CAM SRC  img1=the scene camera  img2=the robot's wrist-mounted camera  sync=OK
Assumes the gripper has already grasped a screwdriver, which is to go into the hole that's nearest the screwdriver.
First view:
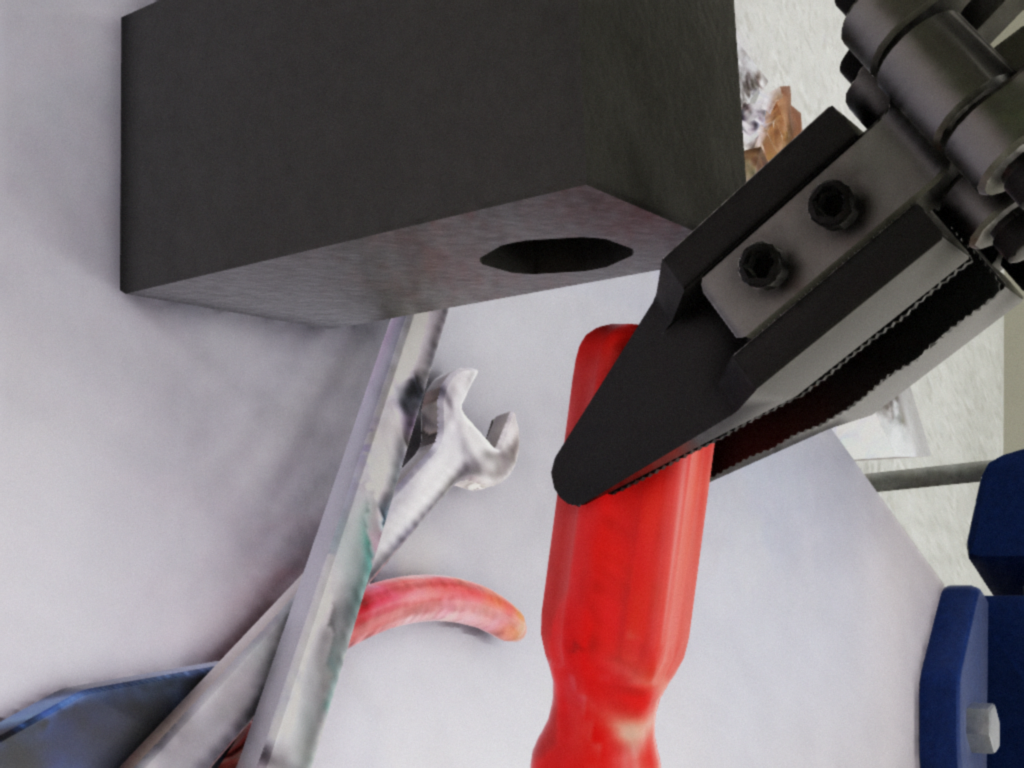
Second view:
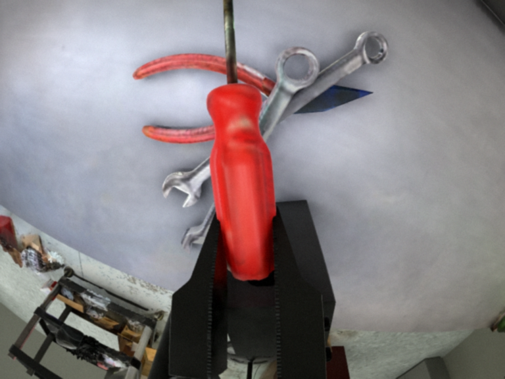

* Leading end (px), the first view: [655, 327]
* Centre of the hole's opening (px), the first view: [556, 256]
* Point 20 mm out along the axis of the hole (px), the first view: [562, 392]
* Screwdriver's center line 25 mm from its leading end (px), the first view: [629, 502]
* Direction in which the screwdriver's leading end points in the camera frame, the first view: [0.14, -0.99, 0.00]
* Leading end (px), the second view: [252, 272]
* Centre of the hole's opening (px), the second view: [265, 269]
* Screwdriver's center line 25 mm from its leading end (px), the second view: [246, 211]
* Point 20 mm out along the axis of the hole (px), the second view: [262, 234]
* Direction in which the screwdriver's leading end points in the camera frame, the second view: [0.10, 0.97, 0.22]
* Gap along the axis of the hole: 11.9 mm
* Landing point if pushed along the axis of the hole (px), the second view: [256, 291]
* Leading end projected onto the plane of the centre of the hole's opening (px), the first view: [650, 246]

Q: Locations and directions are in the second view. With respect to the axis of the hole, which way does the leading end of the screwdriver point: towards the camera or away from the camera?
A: Towards

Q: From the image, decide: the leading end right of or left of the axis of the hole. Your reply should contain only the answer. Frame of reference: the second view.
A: Left

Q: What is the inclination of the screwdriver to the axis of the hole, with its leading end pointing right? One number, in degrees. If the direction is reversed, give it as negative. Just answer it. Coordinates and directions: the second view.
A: -2

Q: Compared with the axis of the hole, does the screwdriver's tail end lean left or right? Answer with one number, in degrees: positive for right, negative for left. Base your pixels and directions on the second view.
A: 2

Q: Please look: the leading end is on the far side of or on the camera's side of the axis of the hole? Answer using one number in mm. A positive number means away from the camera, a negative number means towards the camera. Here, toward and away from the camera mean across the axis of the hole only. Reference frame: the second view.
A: -12.8

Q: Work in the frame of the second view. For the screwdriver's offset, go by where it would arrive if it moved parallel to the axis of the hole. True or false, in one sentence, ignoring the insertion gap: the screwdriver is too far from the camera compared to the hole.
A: False, it is not too far from the camera.
